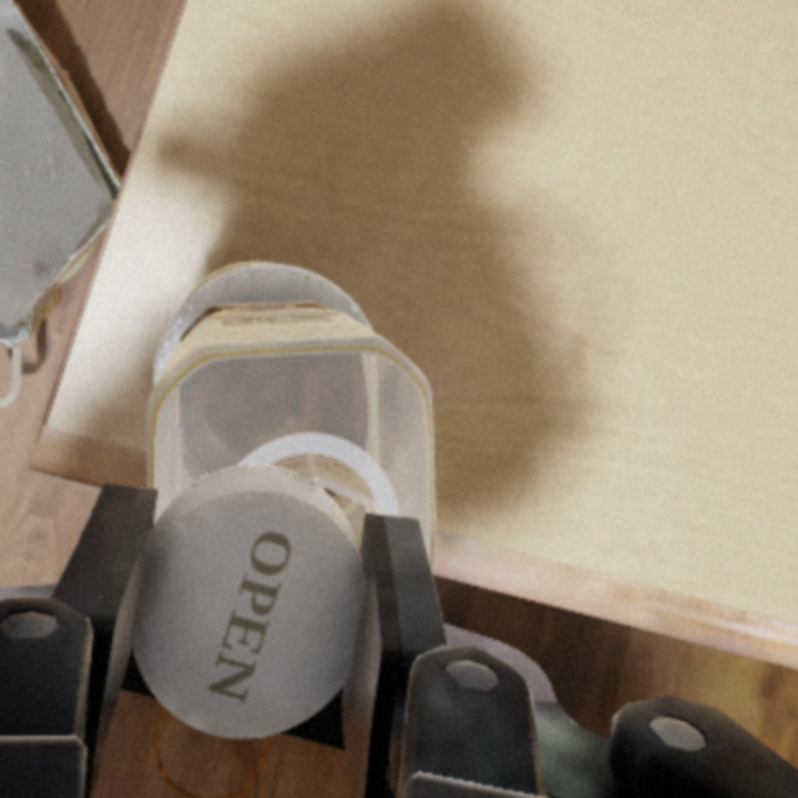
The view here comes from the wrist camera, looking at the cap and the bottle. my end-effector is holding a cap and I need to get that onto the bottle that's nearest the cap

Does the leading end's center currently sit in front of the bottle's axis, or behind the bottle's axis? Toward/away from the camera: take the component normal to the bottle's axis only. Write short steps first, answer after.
Leading end at [250, 575], bottle at [314, 561]
Gap along the axis ≈ 11.5 mm
Pushed straight on, it lands at [249, 552]
Its miss has a component of 22.8 px toward the viewer
Scale that way ≈ 6.63 px/mm
Offset = 22.8 / 6.63 = 3.4 mm
Answer: in front
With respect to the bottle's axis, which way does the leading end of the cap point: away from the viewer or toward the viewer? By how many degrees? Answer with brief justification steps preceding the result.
If it were straight, the cap would be seen about 16° from end-on
It's seen about 13° from end-on
Its tail end leans 16 - 13 = 3° toward the viewer, so its leading end points away from the viewer
Answer: 3 degrees away
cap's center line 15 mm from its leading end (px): [250, 603]
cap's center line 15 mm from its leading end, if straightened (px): [252, 610]
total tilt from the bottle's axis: 4 degrees
